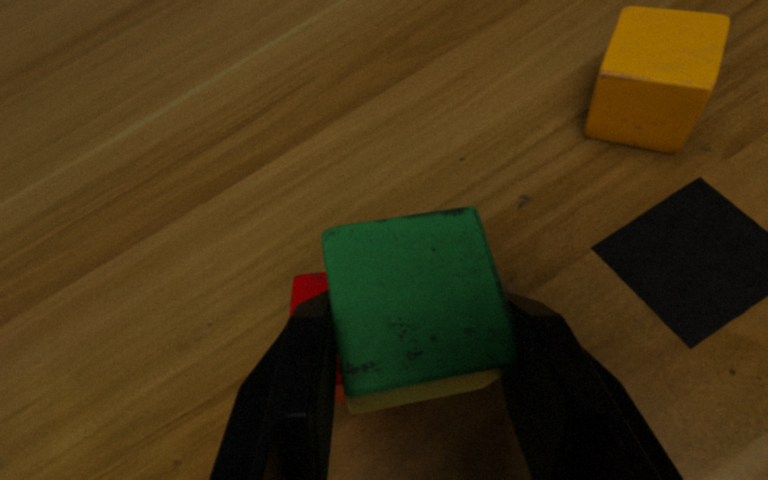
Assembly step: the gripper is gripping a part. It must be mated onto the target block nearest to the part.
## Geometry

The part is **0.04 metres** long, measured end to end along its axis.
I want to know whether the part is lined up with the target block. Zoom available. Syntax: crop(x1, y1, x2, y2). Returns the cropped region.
crop(240, 80, 640, 480)
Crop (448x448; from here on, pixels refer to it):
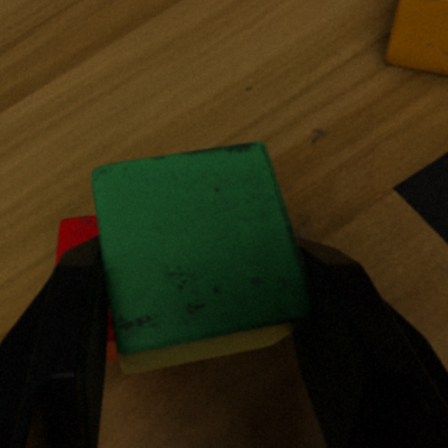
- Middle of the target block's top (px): (114, 272)
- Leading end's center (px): (183, 285)
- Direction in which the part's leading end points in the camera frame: [-0.04, 0.44, 0.90]
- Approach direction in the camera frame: [0.21, 0.45, 0.87]
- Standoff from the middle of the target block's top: 8 mm
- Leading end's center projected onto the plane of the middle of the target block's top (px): (188, 292)
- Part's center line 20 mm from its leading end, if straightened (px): (169, 262)
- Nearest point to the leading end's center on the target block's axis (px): (106, 264)

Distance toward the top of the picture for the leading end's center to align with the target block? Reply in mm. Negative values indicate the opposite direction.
+7

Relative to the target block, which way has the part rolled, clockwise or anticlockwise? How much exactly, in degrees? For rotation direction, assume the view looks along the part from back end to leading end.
10 deg anticlockwise

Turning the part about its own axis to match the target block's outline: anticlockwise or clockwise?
Clockwise

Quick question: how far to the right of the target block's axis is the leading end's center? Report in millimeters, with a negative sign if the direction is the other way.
+22

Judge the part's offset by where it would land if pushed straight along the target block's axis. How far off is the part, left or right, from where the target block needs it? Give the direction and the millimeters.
22 mm right

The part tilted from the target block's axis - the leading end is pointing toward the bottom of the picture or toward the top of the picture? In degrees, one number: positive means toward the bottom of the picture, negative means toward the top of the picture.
-1

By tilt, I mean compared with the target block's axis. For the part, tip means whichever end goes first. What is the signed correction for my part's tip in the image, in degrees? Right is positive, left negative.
15°

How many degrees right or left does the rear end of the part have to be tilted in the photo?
15° left.

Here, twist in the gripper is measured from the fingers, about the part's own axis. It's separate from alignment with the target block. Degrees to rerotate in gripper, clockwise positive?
+10°

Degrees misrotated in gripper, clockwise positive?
-10°
